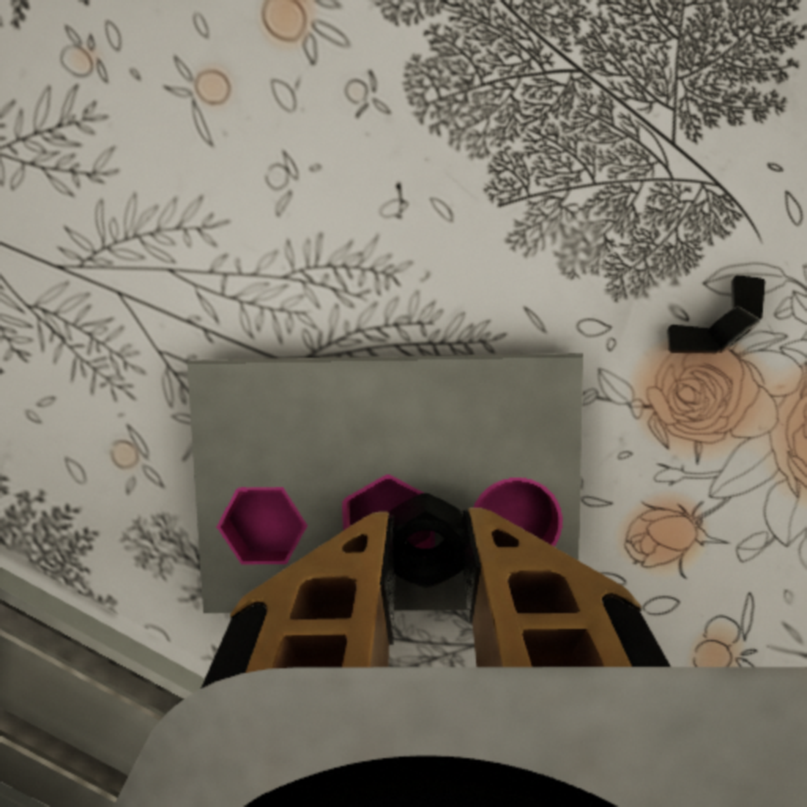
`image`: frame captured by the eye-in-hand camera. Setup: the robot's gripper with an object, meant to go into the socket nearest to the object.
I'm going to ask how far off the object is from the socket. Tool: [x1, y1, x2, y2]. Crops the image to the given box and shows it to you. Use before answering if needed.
[250, 410, 500, 660]
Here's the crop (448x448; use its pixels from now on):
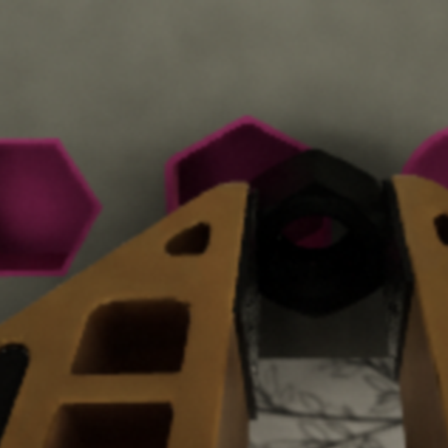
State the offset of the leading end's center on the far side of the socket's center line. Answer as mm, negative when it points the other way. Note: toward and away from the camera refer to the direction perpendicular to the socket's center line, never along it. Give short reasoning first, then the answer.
Leading end at [313, 211], socket at [248, 204]
Gap along the axis ≈ 3.3 mm
Pushed straight in, it lands at [312, 202]
Its miss has a component of 2.7 px to the near side
Scale that way ≈ 6.97 px/mm
Offset = 2.7 / 6.97 = 0.4 mm
Final answer: -0.4
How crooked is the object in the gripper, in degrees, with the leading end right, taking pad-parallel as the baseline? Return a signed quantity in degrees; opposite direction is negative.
0
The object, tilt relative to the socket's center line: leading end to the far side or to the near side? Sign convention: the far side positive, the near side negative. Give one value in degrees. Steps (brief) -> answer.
If it were straight, the object would be seen about 20° from end-on
It's seen about 31° from end-on
Its rear end leans 31 - 20 = 11° to the far side, so its leading end points to the near side
Final answer: -11
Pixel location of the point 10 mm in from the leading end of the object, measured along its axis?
[316, 253]
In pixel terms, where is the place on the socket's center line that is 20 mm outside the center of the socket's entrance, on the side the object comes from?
[242, 263]
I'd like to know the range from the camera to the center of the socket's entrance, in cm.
13.2 cm
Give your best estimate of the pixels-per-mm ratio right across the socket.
7.2
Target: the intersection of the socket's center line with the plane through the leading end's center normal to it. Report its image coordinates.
[247, 213]
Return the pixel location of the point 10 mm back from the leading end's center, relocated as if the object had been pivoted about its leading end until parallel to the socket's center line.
[316, 239]
